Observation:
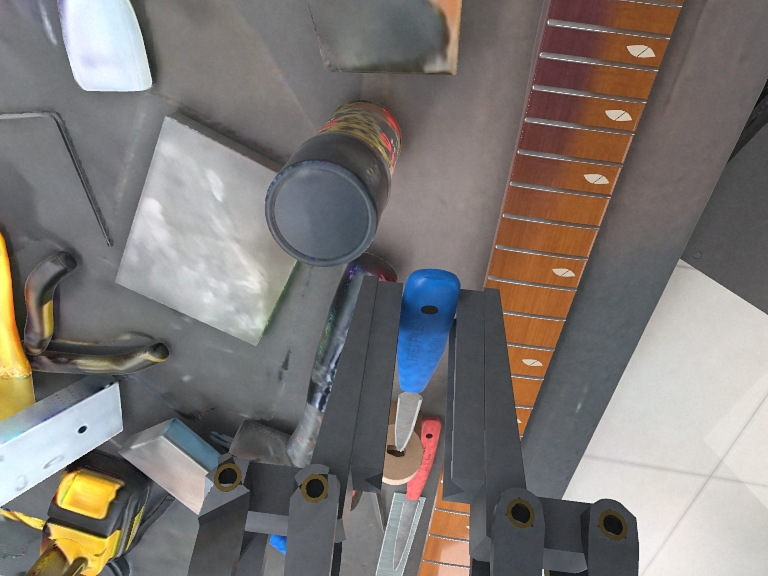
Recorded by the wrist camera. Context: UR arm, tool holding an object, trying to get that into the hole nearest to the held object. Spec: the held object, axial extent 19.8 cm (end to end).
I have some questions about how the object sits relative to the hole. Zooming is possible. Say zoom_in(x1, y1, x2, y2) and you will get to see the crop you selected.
zoom_in(360, 400, 460, 500)
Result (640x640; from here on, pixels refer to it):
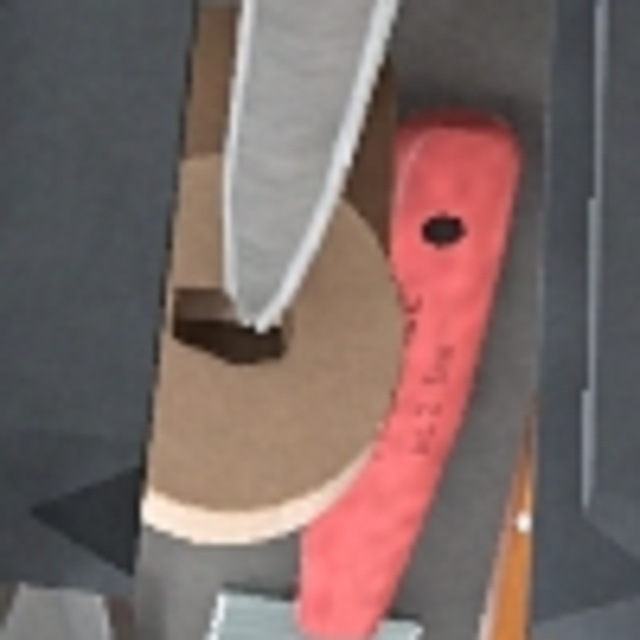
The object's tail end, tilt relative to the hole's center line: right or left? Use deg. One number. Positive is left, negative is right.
-1
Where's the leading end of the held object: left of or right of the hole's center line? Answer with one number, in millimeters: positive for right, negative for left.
2.1
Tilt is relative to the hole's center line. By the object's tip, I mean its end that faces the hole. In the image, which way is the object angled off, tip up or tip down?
Tip down
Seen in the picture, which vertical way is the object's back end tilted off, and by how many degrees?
Up, 3°
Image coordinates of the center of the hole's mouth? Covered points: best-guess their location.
[231, 327]
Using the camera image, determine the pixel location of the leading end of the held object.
[254, 322]
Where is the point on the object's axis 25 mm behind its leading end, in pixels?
[268, 254]
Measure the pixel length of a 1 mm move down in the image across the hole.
10.6
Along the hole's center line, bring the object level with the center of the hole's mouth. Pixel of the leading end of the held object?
[253, 331]
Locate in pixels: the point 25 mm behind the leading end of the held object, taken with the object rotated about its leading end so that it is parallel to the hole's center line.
[265, 269]
